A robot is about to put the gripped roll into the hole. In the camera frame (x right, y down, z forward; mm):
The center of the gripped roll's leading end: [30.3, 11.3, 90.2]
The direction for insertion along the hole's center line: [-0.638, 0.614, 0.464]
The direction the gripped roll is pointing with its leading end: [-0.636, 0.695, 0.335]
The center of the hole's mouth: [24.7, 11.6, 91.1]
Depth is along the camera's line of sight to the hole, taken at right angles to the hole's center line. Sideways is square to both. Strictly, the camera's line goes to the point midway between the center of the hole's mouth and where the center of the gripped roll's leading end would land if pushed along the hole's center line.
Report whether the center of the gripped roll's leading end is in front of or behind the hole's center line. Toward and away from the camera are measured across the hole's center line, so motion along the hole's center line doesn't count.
behind

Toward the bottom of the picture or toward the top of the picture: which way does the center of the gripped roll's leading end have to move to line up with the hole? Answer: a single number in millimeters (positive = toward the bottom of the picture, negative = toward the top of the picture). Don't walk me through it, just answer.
-3.1

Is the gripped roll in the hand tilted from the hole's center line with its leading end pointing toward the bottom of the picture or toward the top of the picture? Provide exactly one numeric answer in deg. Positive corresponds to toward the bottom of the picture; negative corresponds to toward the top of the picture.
6

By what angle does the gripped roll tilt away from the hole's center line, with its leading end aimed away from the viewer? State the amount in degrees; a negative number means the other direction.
-7
